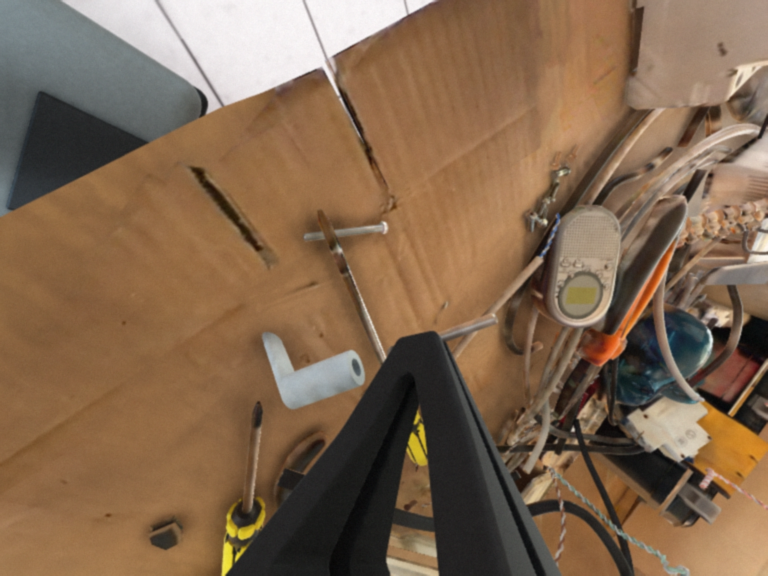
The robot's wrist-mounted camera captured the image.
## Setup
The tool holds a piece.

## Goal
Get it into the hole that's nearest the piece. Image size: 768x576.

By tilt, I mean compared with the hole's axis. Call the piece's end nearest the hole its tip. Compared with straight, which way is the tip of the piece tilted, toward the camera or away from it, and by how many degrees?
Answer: Away from the camera, 13°
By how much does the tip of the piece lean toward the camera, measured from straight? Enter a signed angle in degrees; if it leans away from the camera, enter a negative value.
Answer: -13°
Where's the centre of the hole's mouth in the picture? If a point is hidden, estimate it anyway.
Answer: (356, 367)
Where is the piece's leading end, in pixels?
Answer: (388, 356)
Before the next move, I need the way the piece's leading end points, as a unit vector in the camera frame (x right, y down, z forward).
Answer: [-0.81, 0.41, 0.42]
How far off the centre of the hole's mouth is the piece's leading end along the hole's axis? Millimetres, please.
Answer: 12.7 mm
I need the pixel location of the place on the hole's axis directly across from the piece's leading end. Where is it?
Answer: (388, 355)
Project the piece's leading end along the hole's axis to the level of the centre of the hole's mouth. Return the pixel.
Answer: (356, 368)
